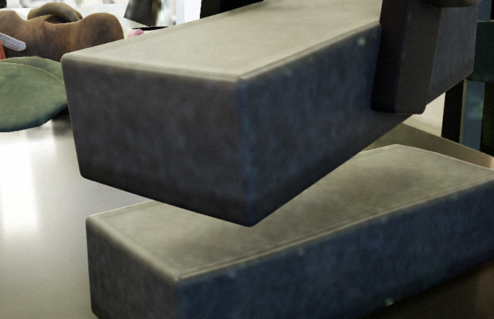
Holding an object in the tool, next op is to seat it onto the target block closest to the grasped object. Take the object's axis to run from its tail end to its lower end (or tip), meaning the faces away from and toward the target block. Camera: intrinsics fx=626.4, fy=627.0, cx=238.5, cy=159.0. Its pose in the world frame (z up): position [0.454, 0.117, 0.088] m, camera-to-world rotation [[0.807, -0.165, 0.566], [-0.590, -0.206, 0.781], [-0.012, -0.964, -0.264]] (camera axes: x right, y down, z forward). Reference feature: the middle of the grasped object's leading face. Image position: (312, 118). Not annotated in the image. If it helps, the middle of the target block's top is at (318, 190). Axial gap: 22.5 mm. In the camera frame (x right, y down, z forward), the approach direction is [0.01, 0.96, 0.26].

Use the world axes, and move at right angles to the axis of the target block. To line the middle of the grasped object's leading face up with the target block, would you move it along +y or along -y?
+y
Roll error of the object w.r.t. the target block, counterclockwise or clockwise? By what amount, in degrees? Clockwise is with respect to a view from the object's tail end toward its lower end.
Counterclockwise, 17°
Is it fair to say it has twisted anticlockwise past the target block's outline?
Yes
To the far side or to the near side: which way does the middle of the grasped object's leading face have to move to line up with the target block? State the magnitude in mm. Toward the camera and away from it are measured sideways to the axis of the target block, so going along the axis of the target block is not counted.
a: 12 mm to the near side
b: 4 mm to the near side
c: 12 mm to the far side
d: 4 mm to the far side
d
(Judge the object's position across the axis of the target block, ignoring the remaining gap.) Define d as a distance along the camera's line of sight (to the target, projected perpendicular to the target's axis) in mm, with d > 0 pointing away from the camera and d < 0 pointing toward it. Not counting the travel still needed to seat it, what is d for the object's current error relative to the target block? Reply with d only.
-4
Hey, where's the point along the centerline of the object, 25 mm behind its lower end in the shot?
(310, 28)
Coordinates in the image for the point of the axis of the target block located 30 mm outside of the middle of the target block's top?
(320, 89)
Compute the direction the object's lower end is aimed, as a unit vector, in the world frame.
[0.11, 0.06, -0.99]
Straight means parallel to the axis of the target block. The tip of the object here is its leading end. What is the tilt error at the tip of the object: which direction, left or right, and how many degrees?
Right, 2°
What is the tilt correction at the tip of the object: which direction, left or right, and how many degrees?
Left, 2°
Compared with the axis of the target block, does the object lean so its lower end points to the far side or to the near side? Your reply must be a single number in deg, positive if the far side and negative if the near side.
7
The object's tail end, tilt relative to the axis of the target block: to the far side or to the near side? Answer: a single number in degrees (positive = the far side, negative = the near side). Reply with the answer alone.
-7
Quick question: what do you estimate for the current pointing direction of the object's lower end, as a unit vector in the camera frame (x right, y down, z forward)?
[0.06, 0.93, 0.37]
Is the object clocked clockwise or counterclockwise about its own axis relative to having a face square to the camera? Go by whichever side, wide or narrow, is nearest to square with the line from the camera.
Clockwise
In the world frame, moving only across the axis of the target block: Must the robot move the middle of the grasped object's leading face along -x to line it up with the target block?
No
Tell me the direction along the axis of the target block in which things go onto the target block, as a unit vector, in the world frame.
[0.00, 0.00, -1.00]
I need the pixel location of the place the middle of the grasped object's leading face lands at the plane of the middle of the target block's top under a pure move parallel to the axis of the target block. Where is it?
(310, 194)
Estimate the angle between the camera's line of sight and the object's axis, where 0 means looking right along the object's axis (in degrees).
72°
